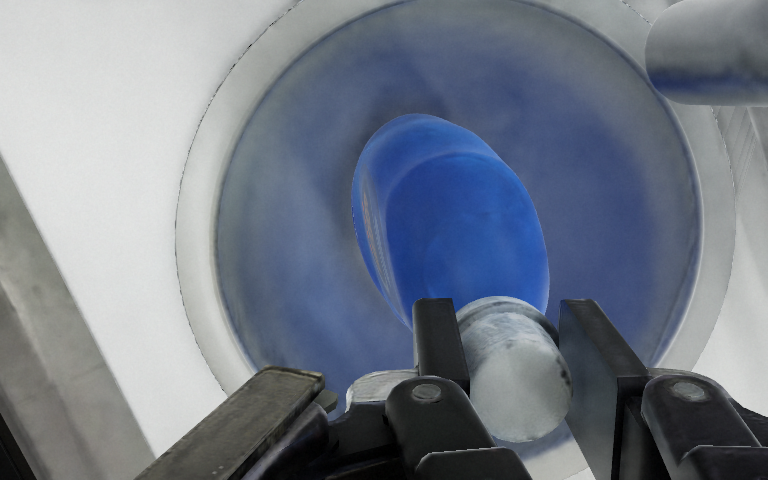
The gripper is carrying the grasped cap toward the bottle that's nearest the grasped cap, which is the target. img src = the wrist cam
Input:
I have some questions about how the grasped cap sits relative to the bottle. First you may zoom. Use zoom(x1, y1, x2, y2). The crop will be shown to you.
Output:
zoom(370, 240, 600, 470)
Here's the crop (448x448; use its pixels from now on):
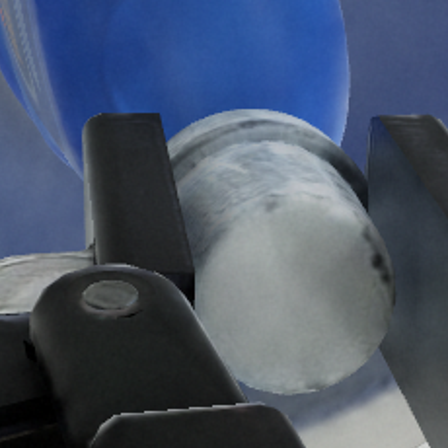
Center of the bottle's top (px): (225, 102)
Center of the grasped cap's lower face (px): (246, 226)
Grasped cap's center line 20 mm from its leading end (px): (285, 282)
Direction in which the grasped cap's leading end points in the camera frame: [-0.05, -0.13, 0.99]
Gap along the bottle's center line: 28.2 mm
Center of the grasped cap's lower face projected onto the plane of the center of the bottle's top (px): (198, 154)
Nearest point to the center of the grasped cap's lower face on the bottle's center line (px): (278, 166)
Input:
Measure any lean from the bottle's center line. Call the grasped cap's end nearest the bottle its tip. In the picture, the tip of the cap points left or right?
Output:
right
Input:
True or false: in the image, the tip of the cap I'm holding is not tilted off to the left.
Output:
True
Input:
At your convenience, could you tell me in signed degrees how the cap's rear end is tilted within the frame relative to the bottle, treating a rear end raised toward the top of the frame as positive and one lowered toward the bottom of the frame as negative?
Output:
+2.8°
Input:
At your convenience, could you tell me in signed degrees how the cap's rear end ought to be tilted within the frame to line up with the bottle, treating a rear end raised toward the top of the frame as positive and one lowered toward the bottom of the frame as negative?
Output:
-2.8°
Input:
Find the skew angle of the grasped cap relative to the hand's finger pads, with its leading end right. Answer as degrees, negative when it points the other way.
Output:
-0.6
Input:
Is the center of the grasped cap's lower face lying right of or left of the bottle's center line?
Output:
Left
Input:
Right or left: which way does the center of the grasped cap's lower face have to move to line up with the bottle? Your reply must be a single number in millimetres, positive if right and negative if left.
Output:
3.2
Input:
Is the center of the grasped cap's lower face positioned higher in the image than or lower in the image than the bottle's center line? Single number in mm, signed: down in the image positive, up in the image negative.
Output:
6.5
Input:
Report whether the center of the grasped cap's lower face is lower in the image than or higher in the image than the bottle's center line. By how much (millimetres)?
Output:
Lower, 6.5 mm
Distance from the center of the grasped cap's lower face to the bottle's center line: 7.2 mm
